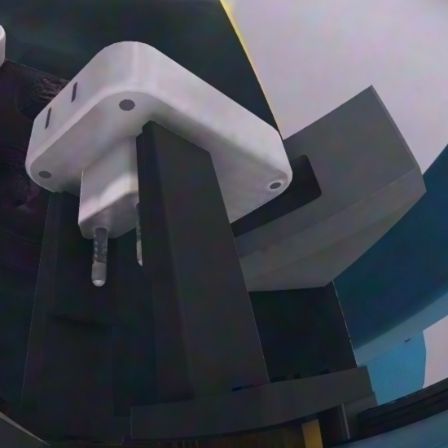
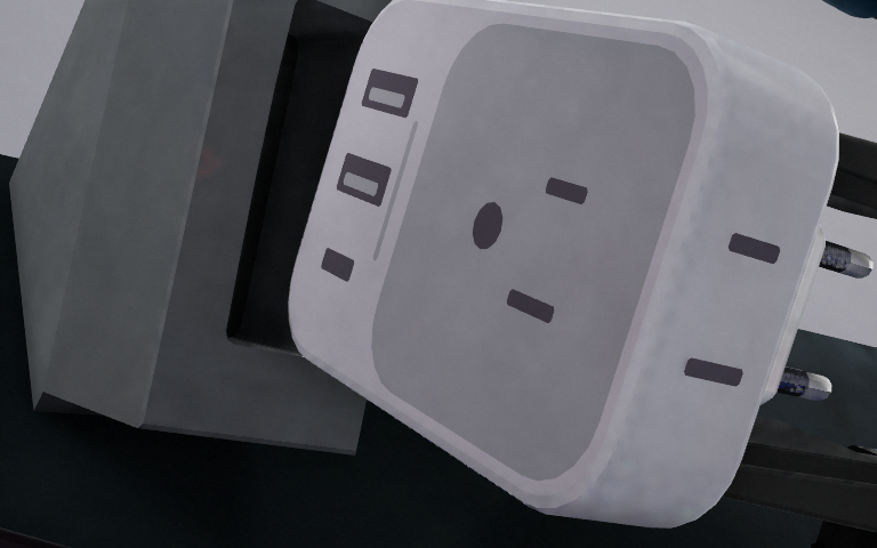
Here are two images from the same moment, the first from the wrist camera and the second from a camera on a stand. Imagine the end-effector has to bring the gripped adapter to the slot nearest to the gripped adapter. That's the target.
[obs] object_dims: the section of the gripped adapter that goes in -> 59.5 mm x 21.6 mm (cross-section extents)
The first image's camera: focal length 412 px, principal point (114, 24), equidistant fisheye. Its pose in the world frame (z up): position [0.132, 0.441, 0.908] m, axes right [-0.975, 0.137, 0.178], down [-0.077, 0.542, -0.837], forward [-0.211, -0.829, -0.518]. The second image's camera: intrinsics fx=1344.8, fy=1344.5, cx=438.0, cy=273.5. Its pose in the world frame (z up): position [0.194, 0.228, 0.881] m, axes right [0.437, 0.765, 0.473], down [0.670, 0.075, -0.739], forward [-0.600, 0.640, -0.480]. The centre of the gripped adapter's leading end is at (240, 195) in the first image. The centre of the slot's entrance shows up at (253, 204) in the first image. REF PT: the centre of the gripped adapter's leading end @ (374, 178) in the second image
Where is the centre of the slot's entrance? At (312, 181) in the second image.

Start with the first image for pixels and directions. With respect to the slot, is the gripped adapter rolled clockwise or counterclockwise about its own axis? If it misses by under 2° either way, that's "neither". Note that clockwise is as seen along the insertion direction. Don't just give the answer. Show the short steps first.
Across its leading end, its midline runs from (199, 219) to (284, 167)
Matched to the slot, that would run from (199, 219) to (284, 167)
So it's rolled about 0°
So: neither
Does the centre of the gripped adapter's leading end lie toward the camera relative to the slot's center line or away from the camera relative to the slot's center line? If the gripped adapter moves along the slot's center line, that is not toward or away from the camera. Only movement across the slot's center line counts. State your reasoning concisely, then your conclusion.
The first image: leading end at (240, 195), slot at (253, 204)
The second image: leading end at (374, 178), slot at (312, 181)
Let g be the gap along the axis, d the offset away from the first image's camera, and s the offset downward in the first image
s ≈ -0.3 mm
In the first image it looks 6.6 mm out along the axis: 0.51 g + 0.86 d = 6.6
In the second image it looks 10.1 mm out along the axis: 0.56 g - 0.73 d + 0.39 s = 10.1
Solving: g = 15.9 mm, d = -1.8 mm
So: Toward
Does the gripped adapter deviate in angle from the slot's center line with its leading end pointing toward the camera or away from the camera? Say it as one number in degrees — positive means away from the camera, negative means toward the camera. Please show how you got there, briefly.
Leading end at (240, 195)
50 mm back along its center line: (148, 151)
If it were straight, that would be at (168, 152)
The difference has a component of 19.1 px away from the camera
At about 2.09 px/mm, that's 19.1 / 2.09 = 9.1 mm
Its rear end leans asin(9.1 / 50) = 10° that way, so its leading end points toward the camera
So: -10
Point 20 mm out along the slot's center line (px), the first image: (231, 192)
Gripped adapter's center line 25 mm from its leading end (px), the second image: (453, 207)
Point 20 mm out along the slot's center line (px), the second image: (381, 185)
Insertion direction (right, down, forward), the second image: [-0.63, -0.09, 0.77]
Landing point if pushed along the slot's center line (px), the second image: (319, 174)
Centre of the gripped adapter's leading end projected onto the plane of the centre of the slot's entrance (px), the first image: (256, 205)
